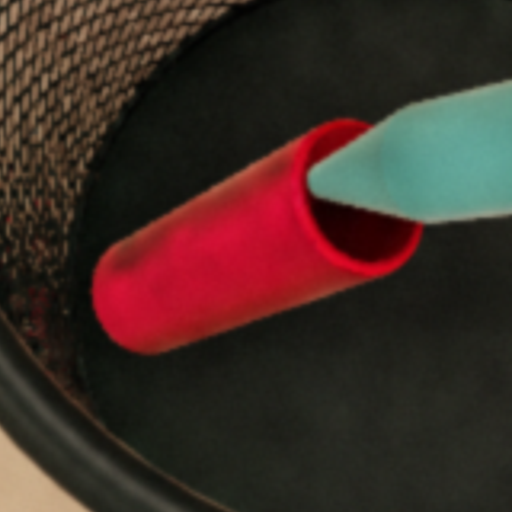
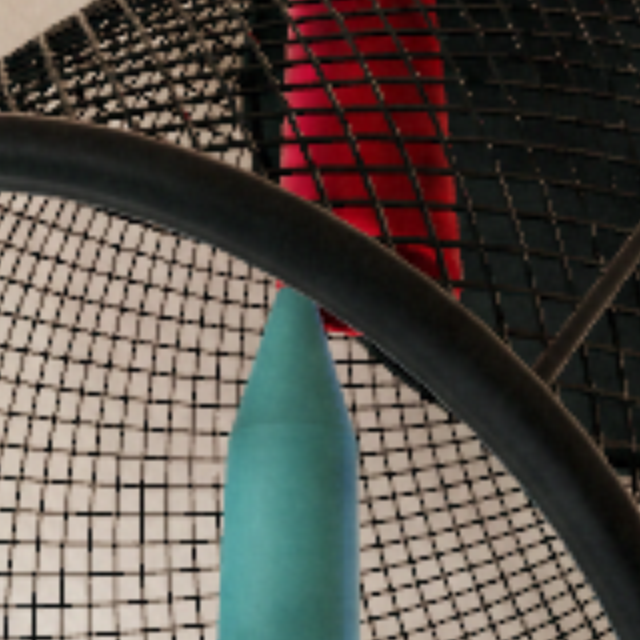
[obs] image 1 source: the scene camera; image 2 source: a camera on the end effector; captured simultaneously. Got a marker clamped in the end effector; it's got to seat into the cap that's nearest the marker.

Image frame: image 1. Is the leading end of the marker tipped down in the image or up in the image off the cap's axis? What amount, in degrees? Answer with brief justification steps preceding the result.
Leading end at x=317, y=181
20 mm back along its center line: x=464, y=156
If it were straight, that would be at x=445, y=120
The difference has a component of 40.4 px down in the image
At about 11.17 px/mm, that's 40.4 / 11.17 = 3.6 mm
Its tail end leans asin(3.6 / 20) = 10° that way, so its leading end points up in the image
=> 10° up
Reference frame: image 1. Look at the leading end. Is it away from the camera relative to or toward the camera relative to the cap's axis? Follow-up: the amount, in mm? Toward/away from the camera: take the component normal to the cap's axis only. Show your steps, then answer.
Image 1: leading end at x=317, y=181, cap at x=362, y=195
Image 2: leading end at x=295, y=289, cap at x=369, y=289
Let g be the gap along the axis, d the offset away from image 1's camera, and s the offset downward in image 1
s ≈ -3.1 mm
In image 1 it looks -3.4 mm out along the axis: 0.65 g + 0.76 d + 0.01 s = -3.4
In image 2 it looks -6.3 mm across the axis (right is positive): 0.97 d - 0.26 s = -6.3
Solving: g = 3.4 mm, d = -7.3 mm
=> 7.3 mm toward
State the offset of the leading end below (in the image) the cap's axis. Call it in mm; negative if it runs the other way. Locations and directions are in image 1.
-3.1
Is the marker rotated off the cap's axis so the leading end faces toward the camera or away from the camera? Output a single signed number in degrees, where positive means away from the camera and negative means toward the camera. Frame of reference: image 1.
-2
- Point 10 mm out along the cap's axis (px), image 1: x=423, y=167
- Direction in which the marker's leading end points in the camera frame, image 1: [-0.71, 0.19, 0.68]
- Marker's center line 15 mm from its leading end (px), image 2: x=292, y=445
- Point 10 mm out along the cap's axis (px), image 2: x=371, y=379
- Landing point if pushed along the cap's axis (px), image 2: x=295, y=257
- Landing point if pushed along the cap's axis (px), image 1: x=297, y=191
